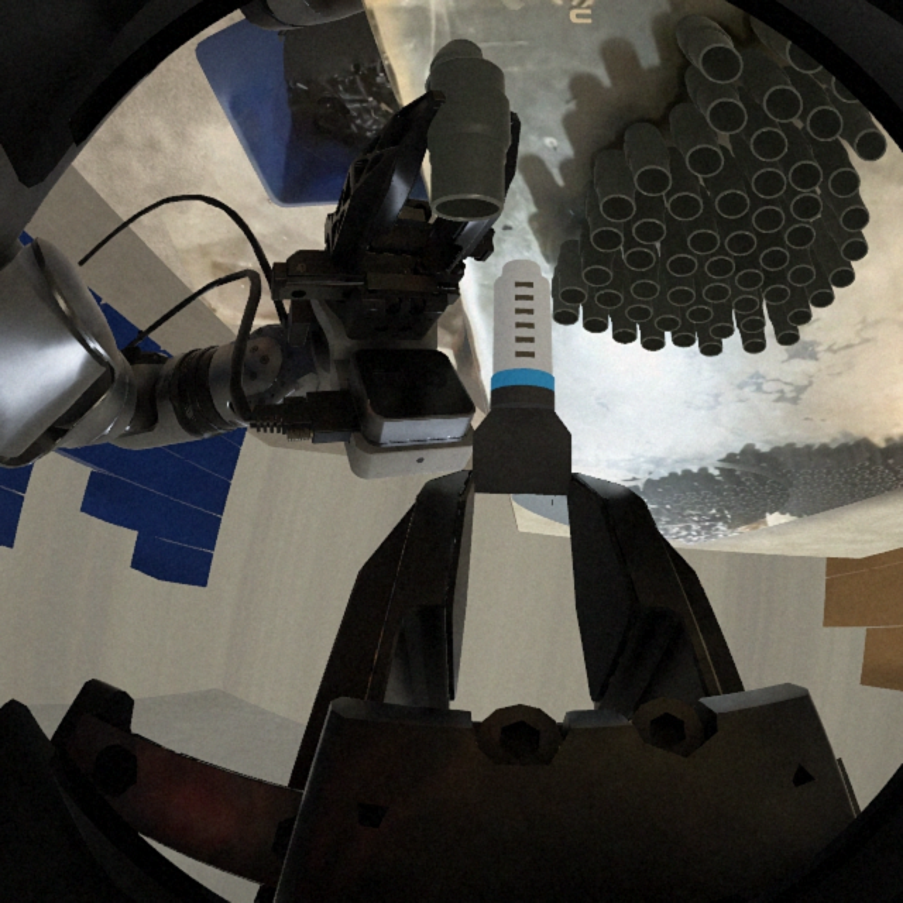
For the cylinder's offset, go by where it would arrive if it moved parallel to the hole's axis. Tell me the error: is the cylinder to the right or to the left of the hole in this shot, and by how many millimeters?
To the right, 14.7 millimeters
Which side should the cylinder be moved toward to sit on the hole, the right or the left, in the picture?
left
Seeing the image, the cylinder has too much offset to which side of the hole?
The right
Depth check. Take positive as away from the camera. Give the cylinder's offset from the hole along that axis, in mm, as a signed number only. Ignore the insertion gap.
-7.8
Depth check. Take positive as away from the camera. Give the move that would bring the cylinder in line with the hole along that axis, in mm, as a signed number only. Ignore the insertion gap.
+7.8
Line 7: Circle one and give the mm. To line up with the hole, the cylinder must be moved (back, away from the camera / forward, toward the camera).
Back, away from the camera, 7.8 mm
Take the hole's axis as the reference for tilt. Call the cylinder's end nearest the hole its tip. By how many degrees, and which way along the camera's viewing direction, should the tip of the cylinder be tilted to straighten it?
17° toward the camera
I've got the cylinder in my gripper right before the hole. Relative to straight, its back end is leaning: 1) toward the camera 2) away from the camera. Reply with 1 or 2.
1
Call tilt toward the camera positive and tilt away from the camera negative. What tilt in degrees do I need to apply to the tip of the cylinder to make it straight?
+17°
